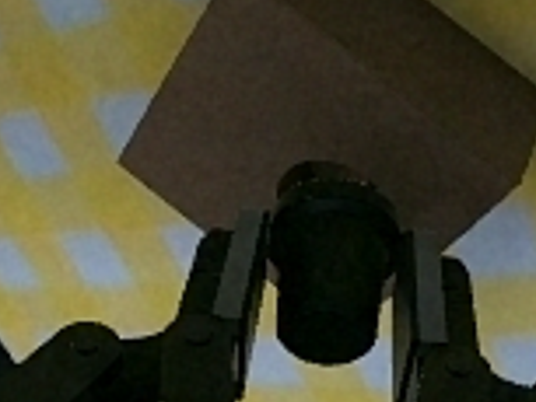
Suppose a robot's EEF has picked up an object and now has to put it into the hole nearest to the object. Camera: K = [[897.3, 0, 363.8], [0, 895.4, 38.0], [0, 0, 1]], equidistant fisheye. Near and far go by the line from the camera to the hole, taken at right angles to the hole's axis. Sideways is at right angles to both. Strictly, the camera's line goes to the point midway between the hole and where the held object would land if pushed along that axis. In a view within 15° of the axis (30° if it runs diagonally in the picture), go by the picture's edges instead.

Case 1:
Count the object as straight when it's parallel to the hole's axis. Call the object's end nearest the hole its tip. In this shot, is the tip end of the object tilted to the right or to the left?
It's tilted to the left.

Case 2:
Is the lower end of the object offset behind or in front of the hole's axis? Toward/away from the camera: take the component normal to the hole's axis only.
In front

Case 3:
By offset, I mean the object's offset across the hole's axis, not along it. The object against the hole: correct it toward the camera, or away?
away
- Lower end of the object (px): [335, 228]
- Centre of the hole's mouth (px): [334, 211]
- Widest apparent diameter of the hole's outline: 126 px
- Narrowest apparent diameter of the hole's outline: 87 px
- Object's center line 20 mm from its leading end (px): [329, 292]
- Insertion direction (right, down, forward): [0.35, -0.46, 0.81]
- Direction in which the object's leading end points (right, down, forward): [0.04, -0.51, 0.86]
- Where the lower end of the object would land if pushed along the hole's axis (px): [365, 179]
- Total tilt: 19°
